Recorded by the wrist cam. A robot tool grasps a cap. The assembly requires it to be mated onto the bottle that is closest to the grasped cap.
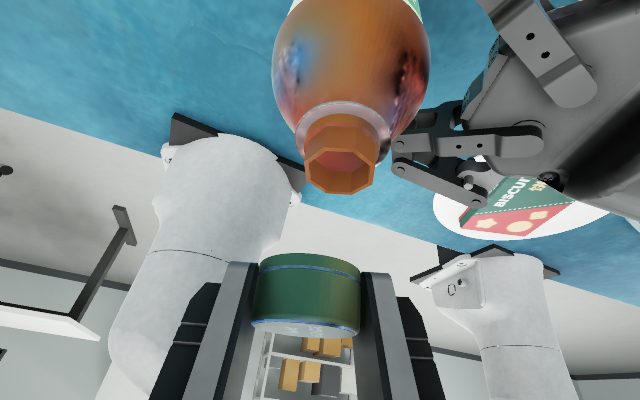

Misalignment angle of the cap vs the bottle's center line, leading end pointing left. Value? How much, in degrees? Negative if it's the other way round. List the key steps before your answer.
Leading end at (310, 271)
10 mm back along its center line: (306, 308)
If it were straight, that would be at (305, 307)
The difference has a component of 1.2 px right
At about 3.78 px/mm, that's 1.2 / 3.78 = 0.3 mm
Its rear end leans asin(0.3 / 10) = 2° that way, so its leading end points left
Answer: 2

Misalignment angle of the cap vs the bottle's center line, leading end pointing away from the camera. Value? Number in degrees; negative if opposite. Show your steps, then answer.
If it were straight, the cap would be seen about 68° from end-on
It's seen about 72° from end-on
Its rear end leans 72 - 68 = 4° farther from the camera, so its leading end points closer to the camera
Answer: -4

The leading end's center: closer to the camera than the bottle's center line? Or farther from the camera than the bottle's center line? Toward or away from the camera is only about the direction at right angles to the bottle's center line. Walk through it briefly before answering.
Leading end at (310, 271), bottle at (338, 173)
Gap along the axis ≈ 29.3 mm
Pushed straight on, it lands at (320, 190)
Its miss has a component of 18.8 px farther from the camera
Scale that way ≈ 1.94 px/mm
Offset = 18.8 / 1.94 = 9.7 mm
Answer: farther
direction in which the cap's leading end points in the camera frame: [0.08, -0.85, 0.52]
